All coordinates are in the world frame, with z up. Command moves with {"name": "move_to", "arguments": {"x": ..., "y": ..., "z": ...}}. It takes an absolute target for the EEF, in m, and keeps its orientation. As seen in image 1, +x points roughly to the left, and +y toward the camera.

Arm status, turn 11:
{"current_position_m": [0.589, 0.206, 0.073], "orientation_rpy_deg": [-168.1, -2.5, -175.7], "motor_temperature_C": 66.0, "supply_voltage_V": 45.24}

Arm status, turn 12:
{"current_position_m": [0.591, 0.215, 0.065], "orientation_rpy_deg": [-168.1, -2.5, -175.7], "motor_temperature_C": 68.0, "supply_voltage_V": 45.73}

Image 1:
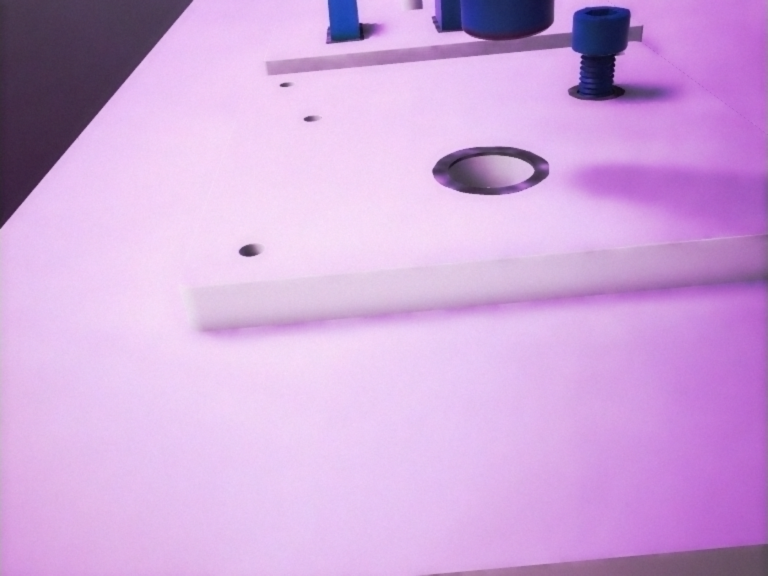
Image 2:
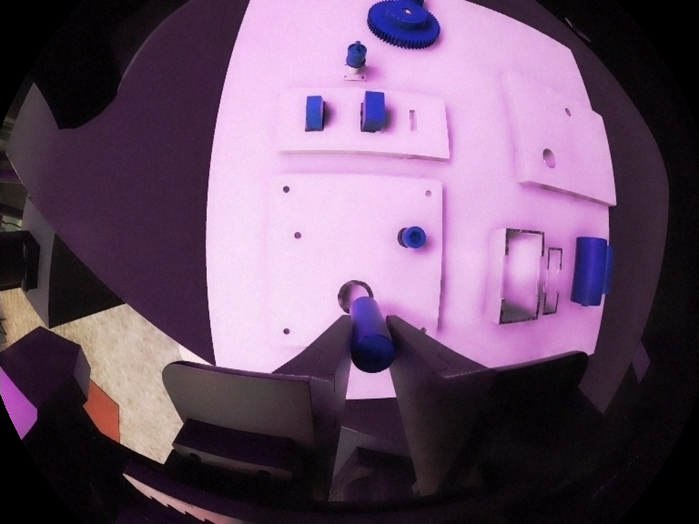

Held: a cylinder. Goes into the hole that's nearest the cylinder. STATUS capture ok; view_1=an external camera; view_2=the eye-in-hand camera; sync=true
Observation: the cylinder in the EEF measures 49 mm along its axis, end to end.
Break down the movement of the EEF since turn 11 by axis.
[0.002, 0.009, -0.008]
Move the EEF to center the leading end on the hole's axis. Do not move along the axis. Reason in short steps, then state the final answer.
Now at [0.591, 0.215, 0.065]
Move by [0.003, -0.001, 0.000]
x: 0.591 + 0.003 = 0.594
y: 0.215 - 0.001 = 0.214
z: 0.065 + 0.000 = 0.065
Answer: {"name": "move_to", "arguments": {"x": 0.594, "y": 0.214, "z": 0.065}}
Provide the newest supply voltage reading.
45.73 V
